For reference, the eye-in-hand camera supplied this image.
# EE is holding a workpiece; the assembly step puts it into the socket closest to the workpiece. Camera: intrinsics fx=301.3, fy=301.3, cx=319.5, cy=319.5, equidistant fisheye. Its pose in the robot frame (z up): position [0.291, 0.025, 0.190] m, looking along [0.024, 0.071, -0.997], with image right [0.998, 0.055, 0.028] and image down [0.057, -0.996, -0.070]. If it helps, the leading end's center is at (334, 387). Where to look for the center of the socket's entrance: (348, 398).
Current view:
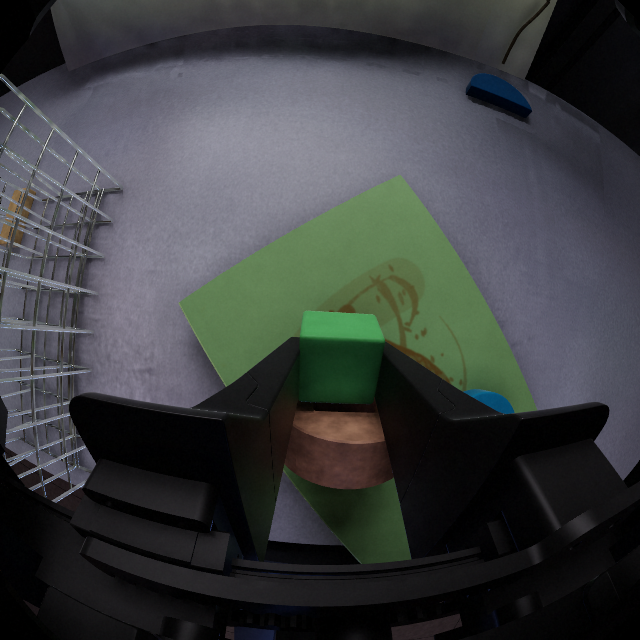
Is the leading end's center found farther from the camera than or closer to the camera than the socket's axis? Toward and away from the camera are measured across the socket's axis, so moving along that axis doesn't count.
closer
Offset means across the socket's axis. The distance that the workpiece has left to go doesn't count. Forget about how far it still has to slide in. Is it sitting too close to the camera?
Yes
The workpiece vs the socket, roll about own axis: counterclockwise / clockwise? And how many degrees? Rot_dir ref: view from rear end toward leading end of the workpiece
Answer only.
0°
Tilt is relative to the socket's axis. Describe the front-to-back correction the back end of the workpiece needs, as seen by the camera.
Leaning away from the camera
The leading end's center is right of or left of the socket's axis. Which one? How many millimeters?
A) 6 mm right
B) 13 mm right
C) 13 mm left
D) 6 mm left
D
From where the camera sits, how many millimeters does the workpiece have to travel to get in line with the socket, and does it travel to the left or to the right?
6 mm, to the right
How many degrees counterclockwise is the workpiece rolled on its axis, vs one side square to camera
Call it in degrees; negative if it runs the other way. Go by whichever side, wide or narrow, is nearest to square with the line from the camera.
6
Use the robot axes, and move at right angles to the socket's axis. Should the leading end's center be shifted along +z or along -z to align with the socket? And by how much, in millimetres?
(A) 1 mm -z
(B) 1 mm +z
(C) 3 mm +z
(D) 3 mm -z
D
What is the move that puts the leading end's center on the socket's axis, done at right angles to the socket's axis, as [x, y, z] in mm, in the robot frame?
[6.1, 0.9, -2.6]
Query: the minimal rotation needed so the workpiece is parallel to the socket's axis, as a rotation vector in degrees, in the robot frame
[-11, 0, 0]
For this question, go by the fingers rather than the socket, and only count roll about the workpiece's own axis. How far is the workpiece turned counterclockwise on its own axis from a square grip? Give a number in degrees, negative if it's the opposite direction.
-1
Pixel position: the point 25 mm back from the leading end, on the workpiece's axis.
(341, 328)
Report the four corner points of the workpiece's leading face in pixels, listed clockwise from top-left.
(300, 370), (366, 373), (373, 405), (297, 402)
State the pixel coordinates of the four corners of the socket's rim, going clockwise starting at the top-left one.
(313, 385), (377, 388), (387, 412), (313, 410)
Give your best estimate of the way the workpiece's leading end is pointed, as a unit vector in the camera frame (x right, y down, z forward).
[-0.06, 0.91, 0.42]
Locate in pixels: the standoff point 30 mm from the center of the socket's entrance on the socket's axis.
(356, 325)
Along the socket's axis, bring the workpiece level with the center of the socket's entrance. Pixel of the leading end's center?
(333, 401)
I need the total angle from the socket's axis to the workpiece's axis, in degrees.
11°
